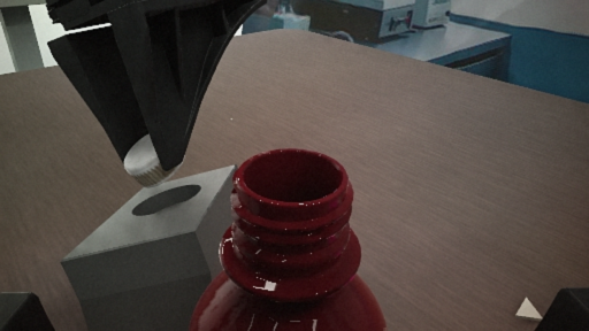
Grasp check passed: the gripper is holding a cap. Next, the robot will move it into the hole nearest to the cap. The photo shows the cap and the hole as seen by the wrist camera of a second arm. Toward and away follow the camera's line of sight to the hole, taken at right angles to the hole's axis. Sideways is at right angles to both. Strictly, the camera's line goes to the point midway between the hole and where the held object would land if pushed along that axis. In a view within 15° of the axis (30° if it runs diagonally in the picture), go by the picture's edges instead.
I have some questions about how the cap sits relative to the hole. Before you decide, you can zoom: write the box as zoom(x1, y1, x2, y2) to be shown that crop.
zoom(100, 120, 220, 240)
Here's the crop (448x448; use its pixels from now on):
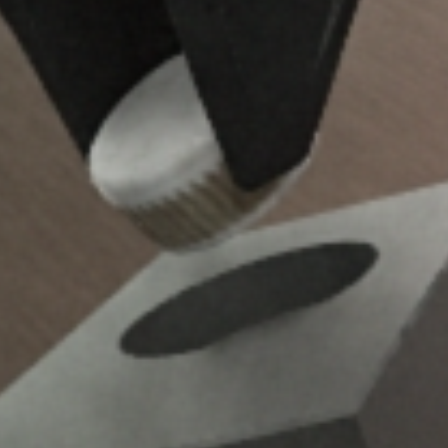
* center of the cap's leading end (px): (234, 176)
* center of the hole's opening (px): (250, 295)
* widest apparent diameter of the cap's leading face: 206 px
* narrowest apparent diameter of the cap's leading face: 95 px
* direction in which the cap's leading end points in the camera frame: [0.45, 0.65, 0.62]
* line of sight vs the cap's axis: 62°
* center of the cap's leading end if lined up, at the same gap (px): (220, 218)
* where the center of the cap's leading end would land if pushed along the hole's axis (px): (262, 246)
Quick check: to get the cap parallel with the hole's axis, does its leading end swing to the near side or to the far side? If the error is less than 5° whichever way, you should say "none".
near side
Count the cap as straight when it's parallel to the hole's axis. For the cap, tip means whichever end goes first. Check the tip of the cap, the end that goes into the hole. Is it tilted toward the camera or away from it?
Away from it
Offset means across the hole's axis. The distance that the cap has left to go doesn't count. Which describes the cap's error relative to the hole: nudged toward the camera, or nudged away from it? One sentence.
It's nudged away from the camera.
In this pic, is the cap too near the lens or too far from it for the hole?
Too far
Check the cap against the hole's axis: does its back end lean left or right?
left
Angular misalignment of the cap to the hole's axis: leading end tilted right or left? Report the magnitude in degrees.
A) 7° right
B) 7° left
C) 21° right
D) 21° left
C
